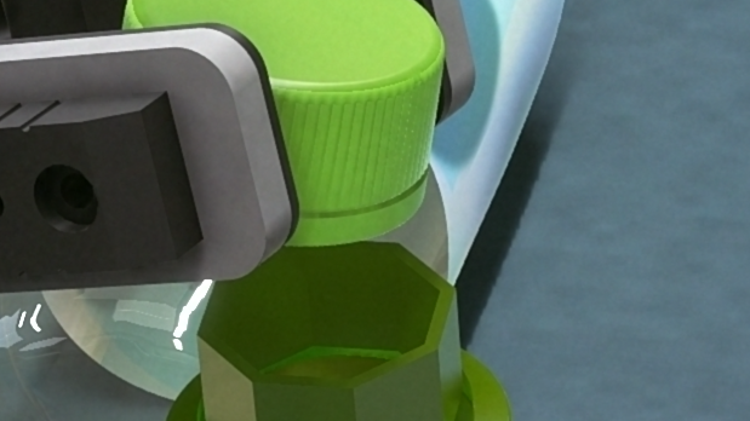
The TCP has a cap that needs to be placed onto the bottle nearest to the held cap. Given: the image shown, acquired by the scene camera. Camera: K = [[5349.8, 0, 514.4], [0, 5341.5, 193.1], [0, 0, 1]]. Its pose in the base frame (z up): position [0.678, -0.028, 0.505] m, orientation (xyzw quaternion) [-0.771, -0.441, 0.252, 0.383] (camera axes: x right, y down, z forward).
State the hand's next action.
Tilt the cap's tail end 13° to the left and 7° toward the viewer, pivoting on its lower end. Move the cap 4.6 mm to the right. Then push it straight on.

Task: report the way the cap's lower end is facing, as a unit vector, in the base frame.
[0.02, -0.26, -0.97]

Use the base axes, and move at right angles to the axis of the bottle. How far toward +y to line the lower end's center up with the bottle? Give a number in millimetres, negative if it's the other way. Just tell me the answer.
4.0

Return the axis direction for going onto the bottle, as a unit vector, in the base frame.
[0.00, 0.00, -1.00]
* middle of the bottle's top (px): x=326, y=311
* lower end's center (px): x=263, y=168
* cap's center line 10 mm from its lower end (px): x=279, y=72
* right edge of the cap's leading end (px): x=424, y=186
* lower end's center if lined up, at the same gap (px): x=313, y=167
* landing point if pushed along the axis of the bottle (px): x=277, y=312
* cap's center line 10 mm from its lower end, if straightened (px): x=255, y=79
